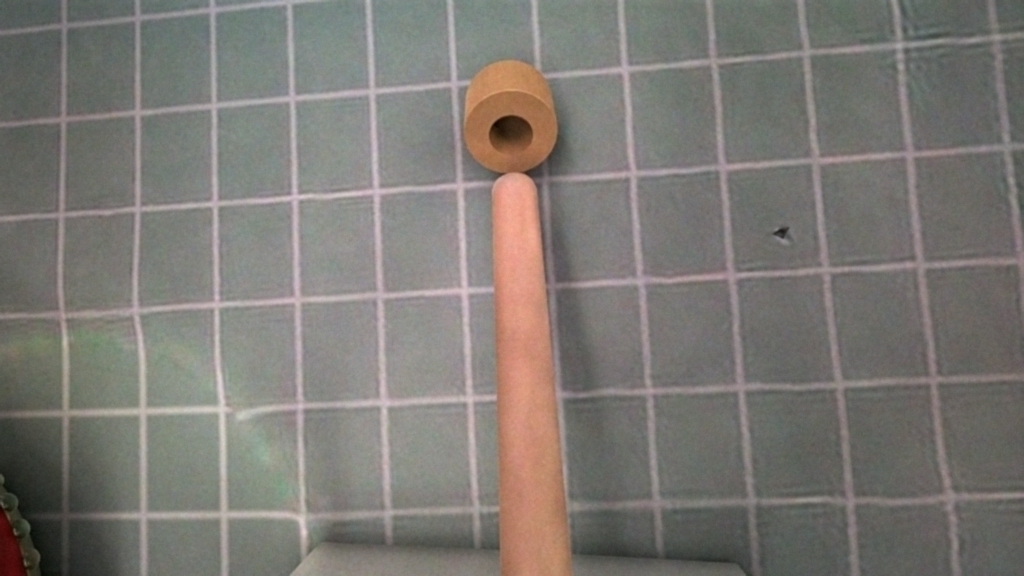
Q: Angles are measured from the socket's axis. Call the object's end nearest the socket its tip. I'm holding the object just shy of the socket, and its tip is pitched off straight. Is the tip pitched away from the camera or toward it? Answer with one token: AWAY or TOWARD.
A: TOWARD

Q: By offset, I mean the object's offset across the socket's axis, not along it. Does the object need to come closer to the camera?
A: Yes.
